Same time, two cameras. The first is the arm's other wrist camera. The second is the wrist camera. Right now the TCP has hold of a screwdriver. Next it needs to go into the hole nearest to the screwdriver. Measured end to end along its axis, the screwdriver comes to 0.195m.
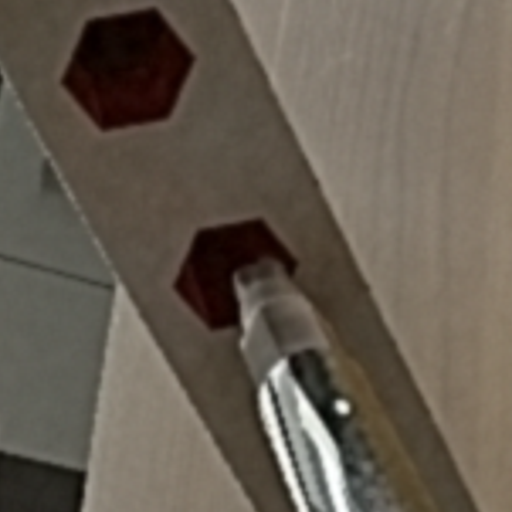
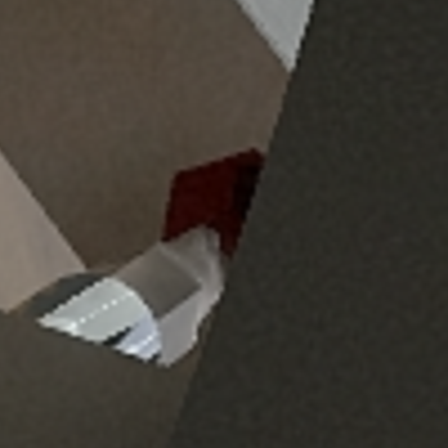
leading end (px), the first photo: (255, 271)
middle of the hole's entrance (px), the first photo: (235, 275)
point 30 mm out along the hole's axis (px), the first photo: (301, 428)
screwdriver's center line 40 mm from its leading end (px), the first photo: (361, 499)
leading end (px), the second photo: (213, 256)
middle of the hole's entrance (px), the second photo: (238, 233)
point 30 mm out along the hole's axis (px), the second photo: (96, 345)
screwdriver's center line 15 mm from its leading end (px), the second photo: (142, 307)
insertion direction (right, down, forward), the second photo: [0.35, -0.25, 0.91]
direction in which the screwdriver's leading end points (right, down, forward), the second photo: [0.36, -0.24, 0.90]
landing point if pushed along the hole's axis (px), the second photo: (220, 250)
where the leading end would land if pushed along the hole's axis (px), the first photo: (252, 264)
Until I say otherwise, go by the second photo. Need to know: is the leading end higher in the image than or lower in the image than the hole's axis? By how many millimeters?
lower, 1.2 mm
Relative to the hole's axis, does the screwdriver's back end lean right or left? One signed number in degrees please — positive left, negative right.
1
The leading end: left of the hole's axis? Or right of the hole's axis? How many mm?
left, 1.2 mm
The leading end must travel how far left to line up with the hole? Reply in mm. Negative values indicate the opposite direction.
-1.2
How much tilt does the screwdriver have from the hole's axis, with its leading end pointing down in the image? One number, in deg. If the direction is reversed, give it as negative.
0
